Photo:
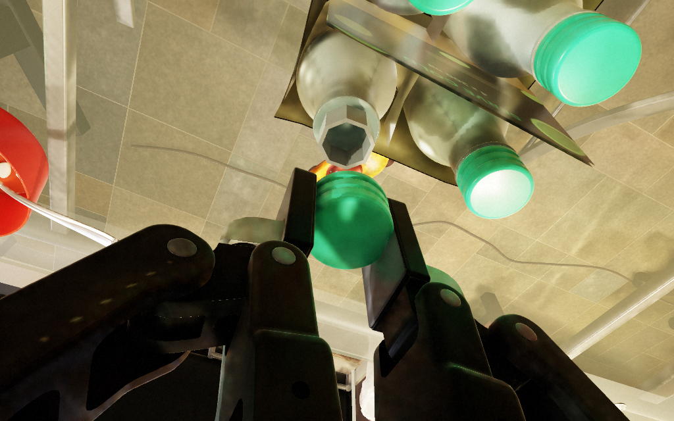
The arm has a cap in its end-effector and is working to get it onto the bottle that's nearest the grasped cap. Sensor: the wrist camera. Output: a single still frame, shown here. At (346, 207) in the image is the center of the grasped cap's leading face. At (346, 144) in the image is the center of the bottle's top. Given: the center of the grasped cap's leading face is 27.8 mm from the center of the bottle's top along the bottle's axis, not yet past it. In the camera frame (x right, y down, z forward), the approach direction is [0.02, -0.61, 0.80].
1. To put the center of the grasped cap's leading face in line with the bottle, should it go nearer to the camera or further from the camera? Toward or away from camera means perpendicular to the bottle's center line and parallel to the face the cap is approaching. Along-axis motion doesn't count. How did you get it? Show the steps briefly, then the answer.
Leading end at (346, 207), bottle at (346, 144)
Gap along the axis ≈ 27.8 mm
Pushed straight on, it lands at (346, 162)
Its miss has a component of 17.2 px further from the camera
Scale that way ≈ 2.46 px/mm
Offset = 17.2 / 2.46 = 7.0 mm
So: Nearer
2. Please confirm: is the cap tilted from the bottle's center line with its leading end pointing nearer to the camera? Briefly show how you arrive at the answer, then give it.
Leading end at (346, 207)
10 mm back along its center line: (347, 225)
If it were straight, that would be at (346, 228)
The difference has a component of 3.1 px nearer to the camera
At about 2.69 px/mm, that's 3.1 / 2.69 = 1.2 mm
Its back end leans asin(1.2 / 10) = 7° that way, so its leading end points further from the camera
So: No
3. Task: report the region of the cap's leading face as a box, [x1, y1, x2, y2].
[304, 169, 387, 241]
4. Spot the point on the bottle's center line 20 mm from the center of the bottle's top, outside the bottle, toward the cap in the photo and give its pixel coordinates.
(346, 174)
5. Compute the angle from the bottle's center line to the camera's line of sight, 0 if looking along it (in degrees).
28°
